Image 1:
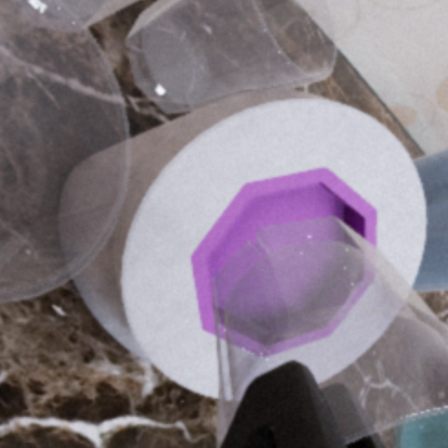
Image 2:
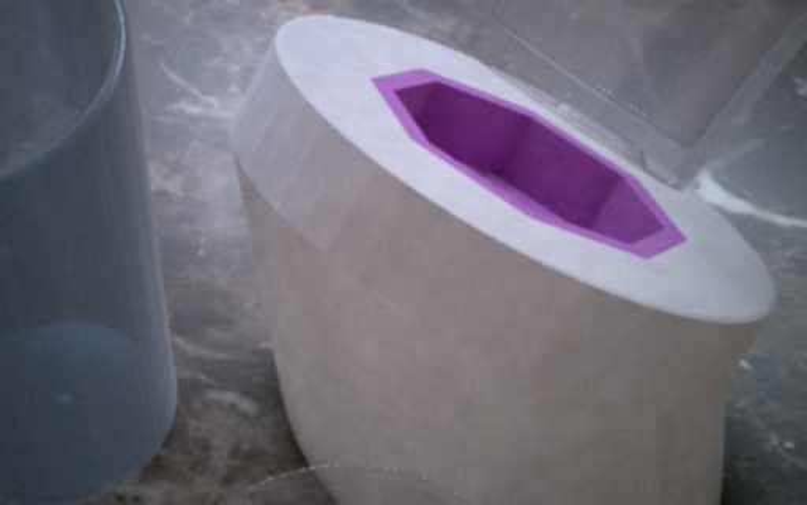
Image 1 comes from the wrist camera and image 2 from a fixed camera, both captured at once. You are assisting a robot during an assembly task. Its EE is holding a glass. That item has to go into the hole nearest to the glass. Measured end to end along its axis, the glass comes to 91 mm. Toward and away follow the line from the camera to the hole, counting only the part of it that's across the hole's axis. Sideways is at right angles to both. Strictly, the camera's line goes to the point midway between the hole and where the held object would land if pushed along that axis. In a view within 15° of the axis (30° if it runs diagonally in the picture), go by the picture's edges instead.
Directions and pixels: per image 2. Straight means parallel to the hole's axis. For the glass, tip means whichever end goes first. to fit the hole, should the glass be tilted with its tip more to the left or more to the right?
right

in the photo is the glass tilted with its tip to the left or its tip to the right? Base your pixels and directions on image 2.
left
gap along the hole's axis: 12.4 mm
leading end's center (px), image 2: (564, 116)
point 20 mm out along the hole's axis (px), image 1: (315, 293)
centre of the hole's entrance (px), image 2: (530, 160)
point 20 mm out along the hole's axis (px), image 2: (570, 87)
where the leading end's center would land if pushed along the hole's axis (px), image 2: (539, 160)

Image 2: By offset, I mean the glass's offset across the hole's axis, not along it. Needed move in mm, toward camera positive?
3.3 mm

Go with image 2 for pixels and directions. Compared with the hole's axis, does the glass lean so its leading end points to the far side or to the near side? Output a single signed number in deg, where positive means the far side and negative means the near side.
-13

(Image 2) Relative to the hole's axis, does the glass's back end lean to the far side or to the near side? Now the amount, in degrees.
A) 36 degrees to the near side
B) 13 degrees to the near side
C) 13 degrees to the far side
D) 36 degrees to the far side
C
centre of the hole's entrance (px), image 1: (292, 269)
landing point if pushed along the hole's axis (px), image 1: (284, 275)
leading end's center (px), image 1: (298, 290)
